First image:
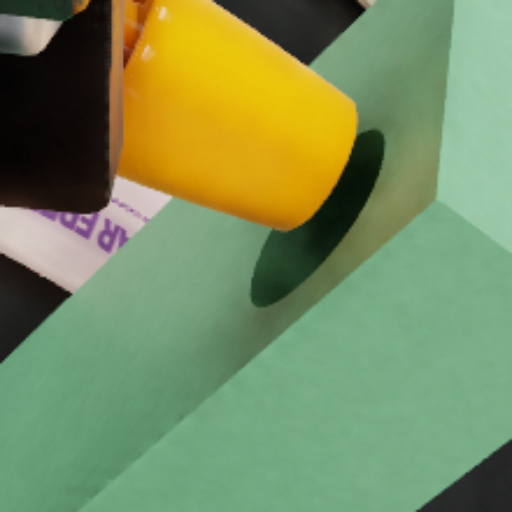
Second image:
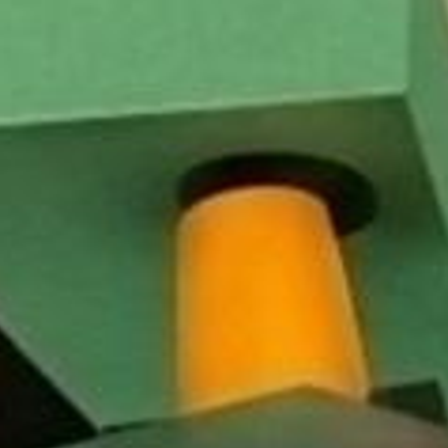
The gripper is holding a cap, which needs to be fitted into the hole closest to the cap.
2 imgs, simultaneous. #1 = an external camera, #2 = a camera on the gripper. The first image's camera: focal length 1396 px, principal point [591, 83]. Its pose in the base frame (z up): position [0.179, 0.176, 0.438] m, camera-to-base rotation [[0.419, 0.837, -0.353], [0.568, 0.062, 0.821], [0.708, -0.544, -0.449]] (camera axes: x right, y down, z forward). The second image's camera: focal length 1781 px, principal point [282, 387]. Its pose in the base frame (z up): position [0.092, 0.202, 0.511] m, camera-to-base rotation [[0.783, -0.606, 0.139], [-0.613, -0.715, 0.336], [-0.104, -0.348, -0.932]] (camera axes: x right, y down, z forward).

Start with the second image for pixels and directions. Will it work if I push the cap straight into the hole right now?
No. Swing the cap's rear end 8.9 degrees to the left and 2.2 degrees toward the viewer, pivoting on its leading end. Move the cap 3 mm to the right and 3 mm away from the viewer. Then slide it straight in.
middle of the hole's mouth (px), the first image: [317, 215]
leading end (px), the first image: [317, 165]
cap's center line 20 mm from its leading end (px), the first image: [138, 73]
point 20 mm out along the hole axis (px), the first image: [154, 101]
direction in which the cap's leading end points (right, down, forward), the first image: [0.74, 0.46, 0.48]
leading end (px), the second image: [252, 215]
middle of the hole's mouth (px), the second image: [278, 200]
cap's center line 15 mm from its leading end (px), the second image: [269, 357]
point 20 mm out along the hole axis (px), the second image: [270, 384]
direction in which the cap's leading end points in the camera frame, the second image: [-0.11, -0.95, 0.30]
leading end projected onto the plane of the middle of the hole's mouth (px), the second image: [254, 184]
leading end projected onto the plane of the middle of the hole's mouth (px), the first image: [343, 184]
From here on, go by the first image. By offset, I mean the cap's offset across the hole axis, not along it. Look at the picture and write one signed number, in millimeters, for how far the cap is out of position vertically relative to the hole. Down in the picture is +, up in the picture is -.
-4 mm
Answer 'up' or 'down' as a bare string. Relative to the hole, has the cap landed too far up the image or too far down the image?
up
